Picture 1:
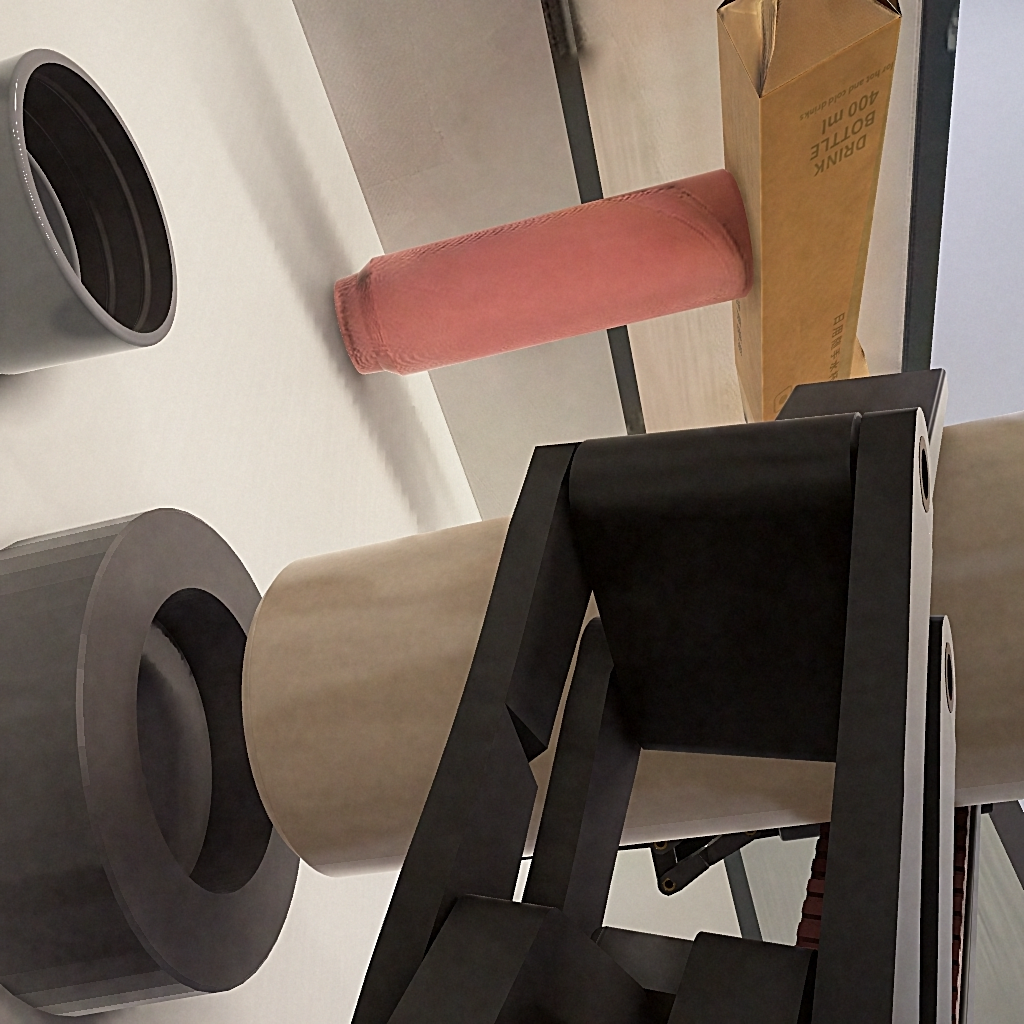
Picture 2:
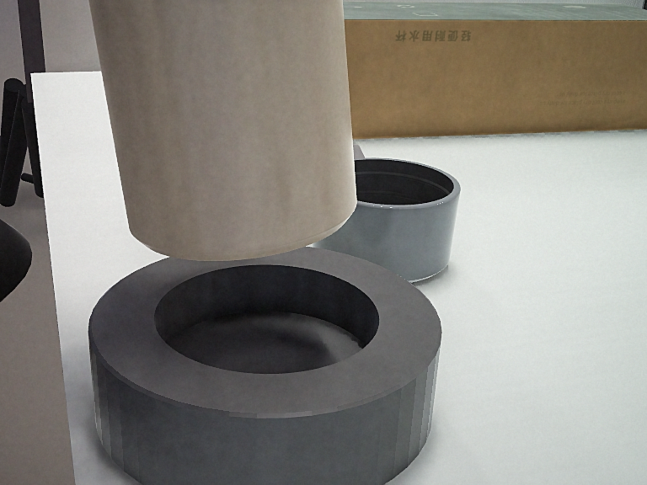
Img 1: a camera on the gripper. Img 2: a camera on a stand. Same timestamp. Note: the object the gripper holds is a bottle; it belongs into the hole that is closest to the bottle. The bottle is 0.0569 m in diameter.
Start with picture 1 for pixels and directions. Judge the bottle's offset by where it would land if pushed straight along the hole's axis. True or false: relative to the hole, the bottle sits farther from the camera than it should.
False
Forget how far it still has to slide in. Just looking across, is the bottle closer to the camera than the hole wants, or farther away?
closer
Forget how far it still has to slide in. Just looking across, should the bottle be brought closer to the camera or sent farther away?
farther away
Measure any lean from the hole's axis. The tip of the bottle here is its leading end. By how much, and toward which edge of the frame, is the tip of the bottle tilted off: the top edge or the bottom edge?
1.9° toward the top edge
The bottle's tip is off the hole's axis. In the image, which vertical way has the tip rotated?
Up
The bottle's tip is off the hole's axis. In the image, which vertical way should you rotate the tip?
Down
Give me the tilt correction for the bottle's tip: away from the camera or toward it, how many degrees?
Toward the camera, 7.4°
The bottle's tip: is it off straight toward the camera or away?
Away, by 7.4°.
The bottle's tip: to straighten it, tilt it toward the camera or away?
Toward, by 7.4°.
